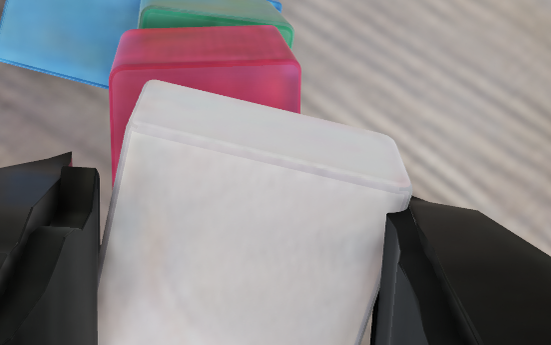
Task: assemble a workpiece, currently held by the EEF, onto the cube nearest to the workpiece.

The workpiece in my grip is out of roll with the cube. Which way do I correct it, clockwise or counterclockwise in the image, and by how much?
Counterclockwise, by 13°.
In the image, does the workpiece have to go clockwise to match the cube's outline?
No.
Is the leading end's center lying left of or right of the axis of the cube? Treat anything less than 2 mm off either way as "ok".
right
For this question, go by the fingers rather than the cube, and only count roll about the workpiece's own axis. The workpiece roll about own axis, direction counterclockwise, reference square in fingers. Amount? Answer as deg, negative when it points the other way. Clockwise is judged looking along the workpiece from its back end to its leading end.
-10
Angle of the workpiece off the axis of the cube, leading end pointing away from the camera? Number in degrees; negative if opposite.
-3
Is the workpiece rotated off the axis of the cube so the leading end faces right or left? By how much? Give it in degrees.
right, 8°
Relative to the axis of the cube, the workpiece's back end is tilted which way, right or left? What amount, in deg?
left, 8°
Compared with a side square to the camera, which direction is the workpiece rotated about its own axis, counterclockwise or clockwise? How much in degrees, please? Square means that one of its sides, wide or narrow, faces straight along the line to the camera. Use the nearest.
clockwise, 11°
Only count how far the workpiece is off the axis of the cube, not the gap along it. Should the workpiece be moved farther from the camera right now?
Yes
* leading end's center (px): (242, 211)
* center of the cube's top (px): (207, 158)
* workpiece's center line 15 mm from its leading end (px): (239, 277)
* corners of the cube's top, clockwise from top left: (107, 64), (303, 60), (299, 244), (114, 252)
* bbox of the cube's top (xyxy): [107, 60, 303, 252]
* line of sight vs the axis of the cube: 20°
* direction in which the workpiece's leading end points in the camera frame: [0.04, -0.31, 0.95]
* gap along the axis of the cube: 25.7 mm
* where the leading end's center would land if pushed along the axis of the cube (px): (226, 144)
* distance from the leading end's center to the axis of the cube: 3.7 mm
